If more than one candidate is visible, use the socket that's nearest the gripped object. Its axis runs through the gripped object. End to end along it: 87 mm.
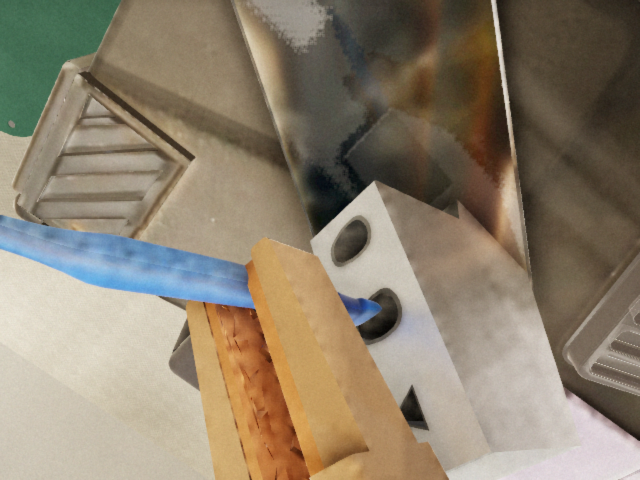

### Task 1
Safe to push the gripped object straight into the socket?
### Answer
No. Tilt the gripped object's back end 12 deg away from the camera, pivoting on its leading end. Then guide it straight in.
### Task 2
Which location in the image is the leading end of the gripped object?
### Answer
[370, 315]
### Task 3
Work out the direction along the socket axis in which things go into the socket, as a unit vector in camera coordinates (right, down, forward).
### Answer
[0.74, 0.23, 0.63]
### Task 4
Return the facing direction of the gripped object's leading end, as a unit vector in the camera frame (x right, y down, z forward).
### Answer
[0.60, 0.22, 0.77]
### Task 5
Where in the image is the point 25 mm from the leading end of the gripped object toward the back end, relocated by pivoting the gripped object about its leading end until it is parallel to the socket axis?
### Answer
[287, 298]
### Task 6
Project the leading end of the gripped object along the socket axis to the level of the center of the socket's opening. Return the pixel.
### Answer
[375, 316]
